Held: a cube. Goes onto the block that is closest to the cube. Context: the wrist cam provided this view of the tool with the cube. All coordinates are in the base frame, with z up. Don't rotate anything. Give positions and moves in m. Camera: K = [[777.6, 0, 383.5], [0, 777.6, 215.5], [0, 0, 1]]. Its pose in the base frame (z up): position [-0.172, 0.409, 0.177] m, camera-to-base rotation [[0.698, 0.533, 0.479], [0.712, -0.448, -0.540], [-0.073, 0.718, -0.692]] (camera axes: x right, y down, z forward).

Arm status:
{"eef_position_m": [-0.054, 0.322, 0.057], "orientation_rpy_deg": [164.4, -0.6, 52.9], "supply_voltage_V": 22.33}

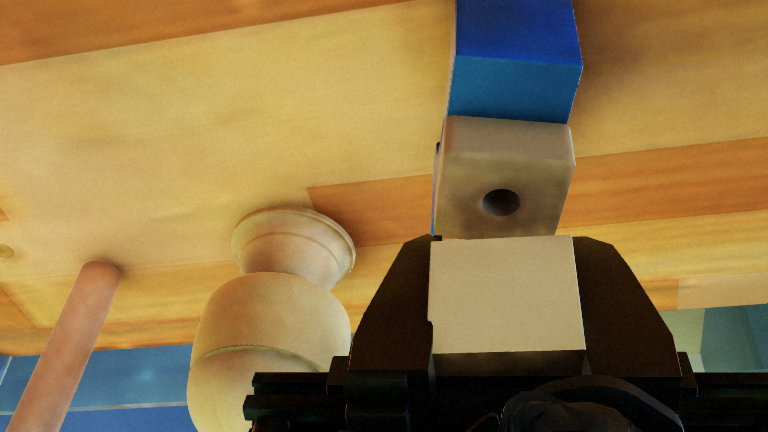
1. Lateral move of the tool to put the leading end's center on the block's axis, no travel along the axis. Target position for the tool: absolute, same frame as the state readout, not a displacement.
[-0.057, 0.325, 0.057]
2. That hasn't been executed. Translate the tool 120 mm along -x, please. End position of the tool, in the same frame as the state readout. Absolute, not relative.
[-0.174, 0.322, 0.057]
